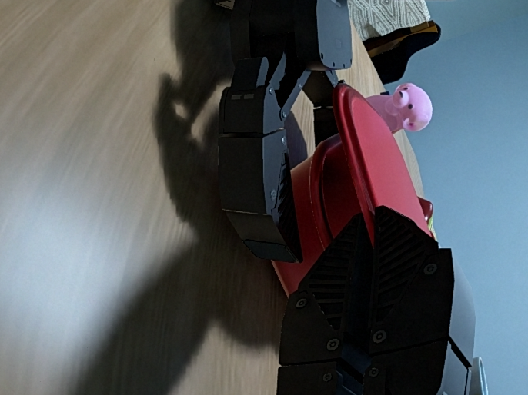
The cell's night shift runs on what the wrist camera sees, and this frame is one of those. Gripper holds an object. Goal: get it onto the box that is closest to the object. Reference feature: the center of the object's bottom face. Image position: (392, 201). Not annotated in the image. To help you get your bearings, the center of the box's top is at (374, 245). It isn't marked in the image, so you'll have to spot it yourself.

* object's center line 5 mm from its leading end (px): (399, 199)
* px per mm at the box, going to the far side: 0.4
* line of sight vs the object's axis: 76°
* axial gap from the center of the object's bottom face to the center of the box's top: 24 mm
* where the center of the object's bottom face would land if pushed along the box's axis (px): (357, 210)
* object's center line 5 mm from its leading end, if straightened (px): (399, 199)

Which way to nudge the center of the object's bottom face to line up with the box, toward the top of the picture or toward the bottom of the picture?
down

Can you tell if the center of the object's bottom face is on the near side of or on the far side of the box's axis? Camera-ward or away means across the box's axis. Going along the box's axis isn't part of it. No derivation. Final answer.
near side

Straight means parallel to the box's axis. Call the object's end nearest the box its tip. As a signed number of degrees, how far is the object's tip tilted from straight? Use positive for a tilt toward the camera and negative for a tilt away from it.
-2°

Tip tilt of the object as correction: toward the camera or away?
As correction, the tip should be tilted 2° toward the camera.
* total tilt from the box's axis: 7°
